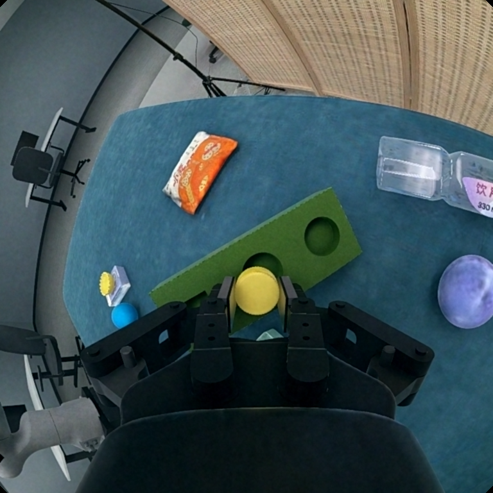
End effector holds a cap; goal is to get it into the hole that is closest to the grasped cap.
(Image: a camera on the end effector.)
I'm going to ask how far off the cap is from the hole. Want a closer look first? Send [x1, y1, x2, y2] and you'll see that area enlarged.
[180, 210, 300, 330]
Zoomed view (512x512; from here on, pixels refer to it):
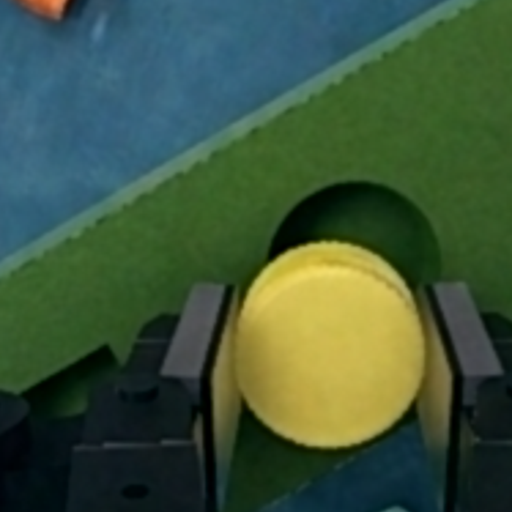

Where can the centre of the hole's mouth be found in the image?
(355, 269)

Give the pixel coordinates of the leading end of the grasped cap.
(329, 328)

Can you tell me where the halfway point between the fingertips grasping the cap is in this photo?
(329, 357)

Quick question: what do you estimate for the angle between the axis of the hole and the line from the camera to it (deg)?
15°

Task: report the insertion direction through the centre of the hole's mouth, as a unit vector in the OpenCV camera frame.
[-0.11, -0.08, 0.99]

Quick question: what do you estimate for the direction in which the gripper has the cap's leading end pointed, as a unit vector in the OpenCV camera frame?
[0.04, -0.07, 1.00]

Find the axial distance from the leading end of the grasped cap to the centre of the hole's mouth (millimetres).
5.1 mm

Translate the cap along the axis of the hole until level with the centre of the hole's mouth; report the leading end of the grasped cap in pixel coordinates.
(324, 321)

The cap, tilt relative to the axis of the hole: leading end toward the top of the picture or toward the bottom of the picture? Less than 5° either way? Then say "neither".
neither

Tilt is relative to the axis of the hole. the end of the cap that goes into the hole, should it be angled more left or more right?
left

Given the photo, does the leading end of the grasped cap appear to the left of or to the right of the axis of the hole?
left

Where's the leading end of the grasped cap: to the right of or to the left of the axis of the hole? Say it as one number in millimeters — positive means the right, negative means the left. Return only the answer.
-5.3

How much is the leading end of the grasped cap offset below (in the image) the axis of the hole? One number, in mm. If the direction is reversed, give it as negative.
9.1

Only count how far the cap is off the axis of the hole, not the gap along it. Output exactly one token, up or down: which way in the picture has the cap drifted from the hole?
down
